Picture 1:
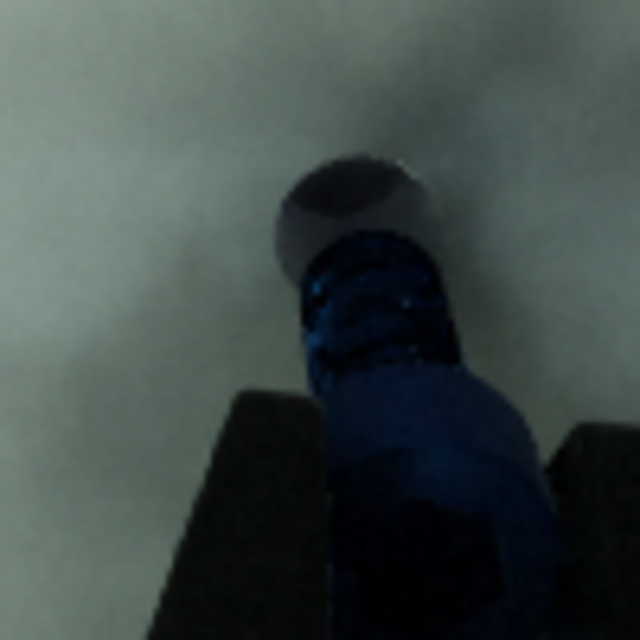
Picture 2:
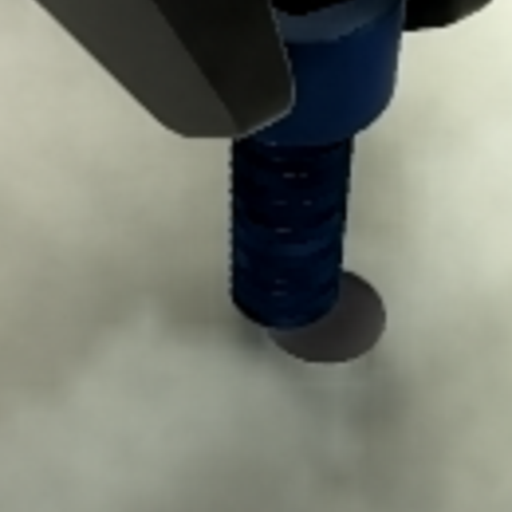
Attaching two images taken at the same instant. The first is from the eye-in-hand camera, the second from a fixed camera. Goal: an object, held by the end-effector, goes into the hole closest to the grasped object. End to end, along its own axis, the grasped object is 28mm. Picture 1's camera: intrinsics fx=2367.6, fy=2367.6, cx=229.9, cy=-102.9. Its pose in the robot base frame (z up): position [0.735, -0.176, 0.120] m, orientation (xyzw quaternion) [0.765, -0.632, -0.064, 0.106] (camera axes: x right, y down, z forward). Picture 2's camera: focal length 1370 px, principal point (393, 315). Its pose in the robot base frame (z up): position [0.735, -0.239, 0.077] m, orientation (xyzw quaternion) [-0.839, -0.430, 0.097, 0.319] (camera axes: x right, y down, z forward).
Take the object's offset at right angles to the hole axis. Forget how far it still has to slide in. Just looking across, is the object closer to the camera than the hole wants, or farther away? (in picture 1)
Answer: farther away

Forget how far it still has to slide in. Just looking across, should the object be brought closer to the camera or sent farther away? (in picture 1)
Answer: closer
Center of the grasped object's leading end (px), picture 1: (370, 292)
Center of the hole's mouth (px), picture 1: (358, 234)
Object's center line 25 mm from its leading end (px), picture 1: (417, 530)
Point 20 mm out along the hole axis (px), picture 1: (396, 395)
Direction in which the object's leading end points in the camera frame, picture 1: [-0.03, -0.28, 0.96]
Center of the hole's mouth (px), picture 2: (324, 312)
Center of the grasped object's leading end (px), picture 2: (285, 290)
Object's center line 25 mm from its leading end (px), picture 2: (297, 20)
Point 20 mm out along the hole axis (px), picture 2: (346, 115)
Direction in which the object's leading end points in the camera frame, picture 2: [-0.09, 0.64, 0.76]
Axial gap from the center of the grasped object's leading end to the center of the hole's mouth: 0.2 mm
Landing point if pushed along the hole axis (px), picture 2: (284, 292)
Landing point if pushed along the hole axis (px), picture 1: (370, 290)

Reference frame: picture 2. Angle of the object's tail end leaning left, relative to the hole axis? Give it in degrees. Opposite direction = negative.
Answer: 1
